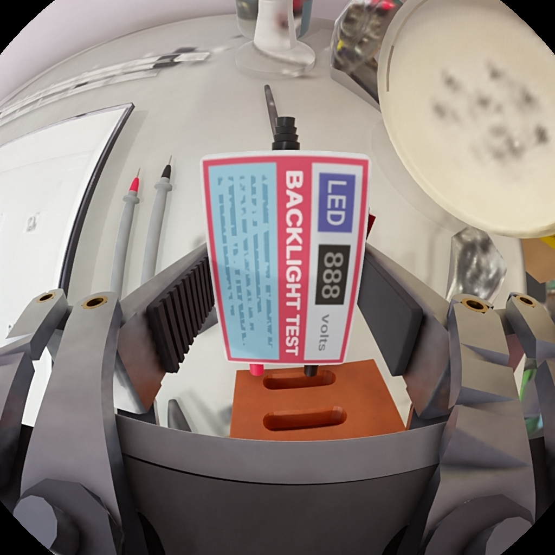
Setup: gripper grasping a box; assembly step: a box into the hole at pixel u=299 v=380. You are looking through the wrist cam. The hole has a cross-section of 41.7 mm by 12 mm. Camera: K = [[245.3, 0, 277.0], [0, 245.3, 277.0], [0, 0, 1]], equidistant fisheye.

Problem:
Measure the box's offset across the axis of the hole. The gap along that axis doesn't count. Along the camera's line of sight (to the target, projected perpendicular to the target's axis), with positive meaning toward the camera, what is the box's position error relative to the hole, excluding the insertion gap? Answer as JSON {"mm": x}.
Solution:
{"mm": -2}

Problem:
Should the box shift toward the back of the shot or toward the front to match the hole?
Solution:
Toward the front

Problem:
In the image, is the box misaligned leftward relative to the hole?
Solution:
Yes

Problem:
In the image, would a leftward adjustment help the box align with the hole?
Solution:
No

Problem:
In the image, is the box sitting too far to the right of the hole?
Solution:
No

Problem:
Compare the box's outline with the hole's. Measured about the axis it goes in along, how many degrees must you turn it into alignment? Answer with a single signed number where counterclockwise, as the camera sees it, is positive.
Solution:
+5 degrees

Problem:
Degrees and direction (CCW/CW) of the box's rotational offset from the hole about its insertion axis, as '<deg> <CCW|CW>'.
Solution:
5 CW

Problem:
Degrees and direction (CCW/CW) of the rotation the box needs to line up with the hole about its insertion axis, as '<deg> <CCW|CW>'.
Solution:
5 CCW
